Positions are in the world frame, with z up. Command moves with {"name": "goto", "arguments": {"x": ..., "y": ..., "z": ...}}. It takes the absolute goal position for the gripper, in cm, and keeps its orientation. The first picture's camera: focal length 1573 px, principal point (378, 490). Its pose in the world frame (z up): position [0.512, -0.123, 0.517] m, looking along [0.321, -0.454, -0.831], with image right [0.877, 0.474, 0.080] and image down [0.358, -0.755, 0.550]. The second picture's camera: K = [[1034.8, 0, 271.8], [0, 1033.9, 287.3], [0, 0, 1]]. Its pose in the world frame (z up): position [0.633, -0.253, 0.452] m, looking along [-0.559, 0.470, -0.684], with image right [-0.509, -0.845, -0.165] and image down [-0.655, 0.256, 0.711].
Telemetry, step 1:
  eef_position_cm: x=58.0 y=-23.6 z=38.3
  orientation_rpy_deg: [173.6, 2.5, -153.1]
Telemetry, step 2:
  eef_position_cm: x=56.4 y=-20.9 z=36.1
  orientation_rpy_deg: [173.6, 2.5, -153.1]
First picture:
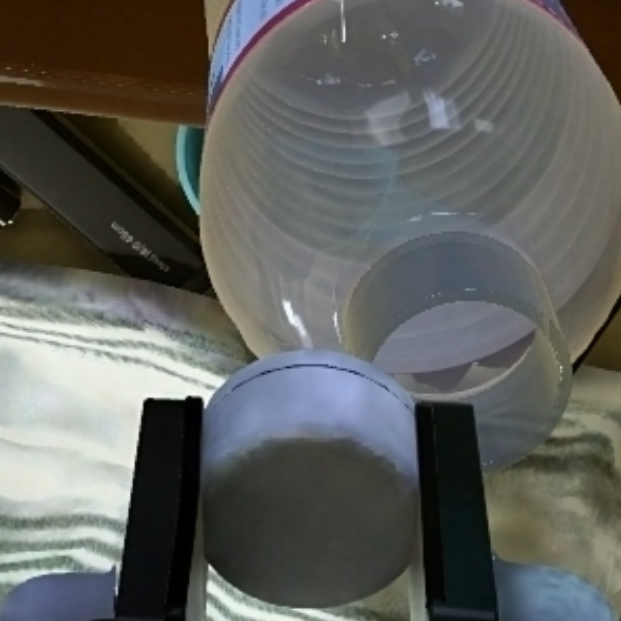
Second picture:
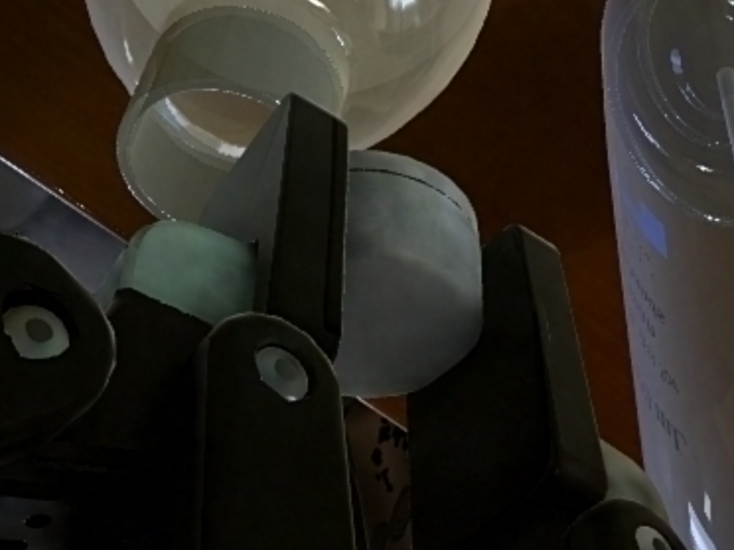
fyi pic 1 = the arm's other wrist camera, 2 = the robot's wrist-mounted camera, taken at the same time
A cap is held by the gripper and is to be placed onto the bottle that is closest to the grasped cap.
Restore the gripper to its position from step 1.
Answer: {"name": "goto", "arguments": {"x": 58.0, "y": -23.6, "z": 38.3}}
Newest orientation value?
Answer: [173.6, 2.5, -153.1]
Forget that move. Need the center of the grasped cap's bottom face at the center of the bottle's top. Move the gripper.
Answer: {"name": "goto", "arguments": {"x": 57.8, "y": -19.6, "z": 35.8}}
